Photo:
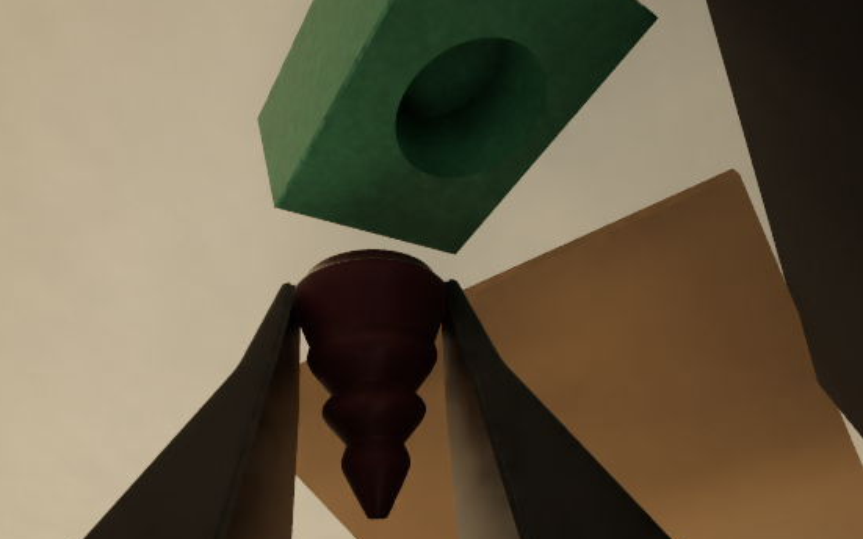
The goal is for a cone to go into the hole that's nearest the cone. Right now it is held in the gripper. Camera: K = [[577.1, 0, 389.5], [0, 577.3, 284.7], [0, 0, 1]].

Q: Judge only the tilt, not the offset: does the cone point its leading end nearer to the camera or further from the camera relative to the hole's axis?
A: Nearer
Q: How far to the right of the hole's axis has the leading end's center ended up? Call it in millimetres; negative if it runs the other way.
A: -35.6
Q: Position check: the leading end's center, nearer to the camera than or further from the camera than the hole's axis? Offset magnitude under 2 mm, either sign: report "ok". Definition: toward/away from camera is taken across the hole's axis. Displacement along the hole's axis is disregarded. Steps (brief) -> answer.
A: Leading end at (369, 277), hole at (471, 114)
Gap along the axis ≈ 20.2 mm
Pushed straight in, it lands at (351, 217)
Its miss has a component of 43.6 px further from the camera
Scale that way ≈ 3.17 px/mm
Offset = 43.6 / 3.17 = 13.8 mm
So: Further
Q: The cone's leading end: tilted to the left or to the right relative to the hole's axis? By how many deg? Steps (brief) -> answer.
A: Leading end at (369, 277)
50 mm back along its center line: (377, 511)
If it were straight, that would be at (435, 488)
The difference has a component of 70.1 px to the left
At about 5.39 px/mm, that's 70.1 / 5.39 = 13.0 mm
Its rear end leans asin(13.0 / 50) = 15° that way, so its leading end points to the right
So: Right, 15°
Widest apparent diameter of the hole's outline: 166 px
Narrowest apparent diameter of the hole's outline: 123 px
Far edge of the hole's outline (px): (487, 169)
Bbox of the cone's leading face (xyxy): [305, 243, 433, 305]
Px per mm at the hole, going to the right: 4.5
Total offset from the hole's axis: 38.2 mm
